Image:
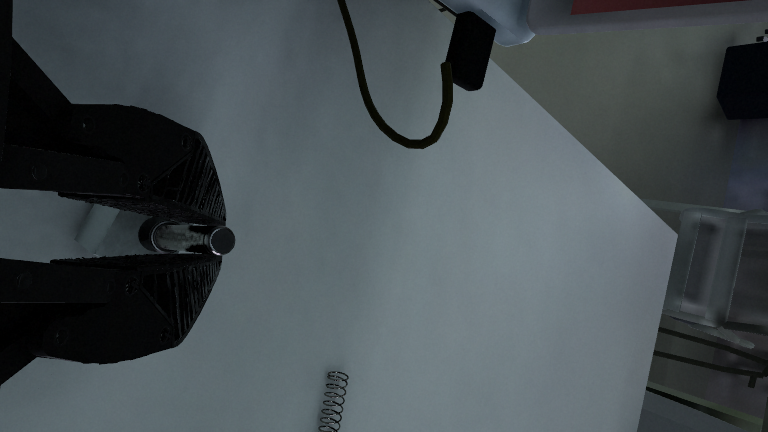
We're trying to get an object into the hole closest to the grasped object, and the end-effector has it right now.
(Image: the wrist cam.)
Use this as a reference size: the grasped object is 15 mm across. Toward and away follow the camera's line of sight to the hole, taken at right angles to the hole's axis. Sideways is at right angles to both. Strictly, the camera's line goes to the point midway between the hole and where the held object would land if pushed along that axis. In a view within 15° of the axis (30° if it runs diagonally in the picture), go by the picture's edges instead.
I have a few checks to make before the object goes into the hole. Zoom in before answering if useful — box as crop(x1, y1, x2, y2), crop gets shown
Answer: crop(110, 180, 220, 290)
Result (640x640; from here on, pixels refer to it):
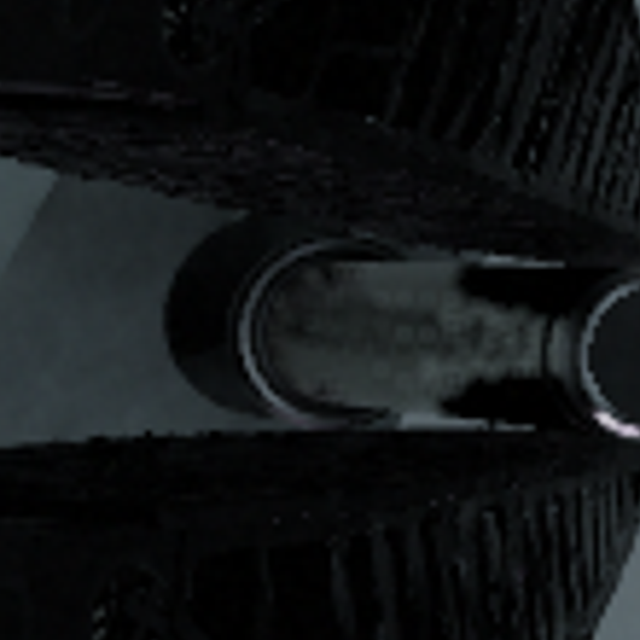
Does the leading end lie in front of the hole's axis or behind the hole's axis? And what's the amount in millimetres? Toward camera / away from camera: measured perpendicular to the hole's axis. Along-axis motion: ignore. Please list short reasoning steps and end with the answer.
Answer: Leading end at (329,331), hole at (277,314)
Gap along the axis ≈ 1.8 mm
Pushed straight in, it lands at (322,328)
Its miss has a component of 46.2 px away from the viewer
Scale that way ≈ 13.39 px/mm
Offset = 46.2 / 13.39 = 3.5 mm
=> Behind, 3.5 mm
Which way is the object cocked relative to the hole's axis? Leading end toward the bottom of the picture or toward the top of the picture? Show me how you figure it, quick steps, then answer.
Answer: Leading end at (329,331)
50 mm back along its center line: (603,350)
If it were straight, that would be at (585,438)
The difference has a component of 87.5 px toward the top of the picture
At about 16.2 px/mm, that's 87.5 / 16.2 = 5.4 mm
Its rear end leans asin(5.4 / 50) = 6° that way, so its leading end points toward the bottom of the picture
=> Down
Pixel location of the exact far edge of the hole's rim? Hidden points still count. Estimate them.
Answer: (374,354)
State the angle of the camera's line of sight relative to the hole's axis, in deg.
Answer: 18°
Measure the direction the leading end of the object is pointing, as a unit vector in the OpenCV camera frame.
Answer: [-0.69, 0.01, 0.73]
